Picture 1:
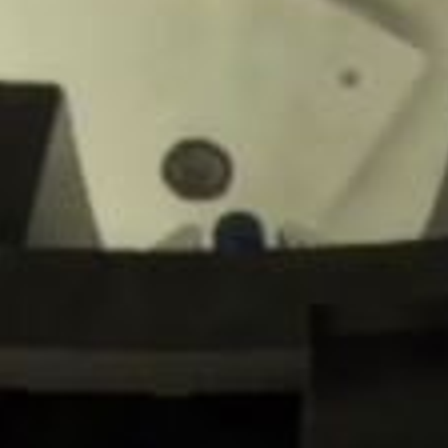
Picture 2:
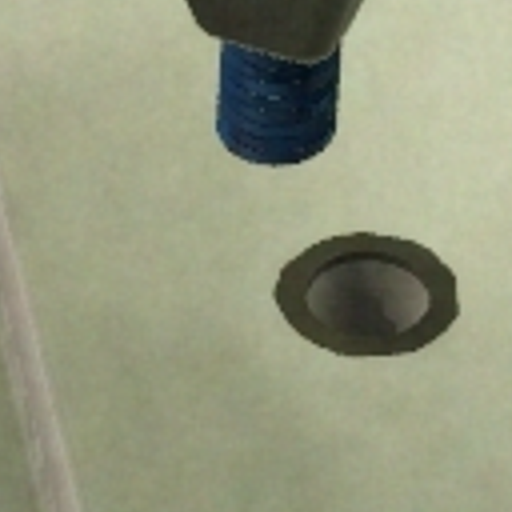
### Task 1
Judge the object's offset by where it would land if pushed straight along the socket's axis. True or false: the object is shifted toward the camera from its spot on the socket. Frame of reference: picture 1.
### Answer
False

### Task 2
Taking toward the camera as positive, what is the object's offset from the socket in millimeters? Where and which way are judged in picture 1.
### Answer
-3.4 mm

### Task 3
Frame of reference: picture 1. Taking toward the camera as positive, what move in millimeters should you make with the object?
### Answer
3.4 mm

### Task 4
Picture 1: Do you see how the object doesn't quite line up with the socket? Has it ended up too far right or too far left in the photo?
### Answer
It's ended up too far right.

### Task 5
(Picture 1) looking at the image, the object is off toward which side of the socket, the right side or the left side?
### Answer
the right side
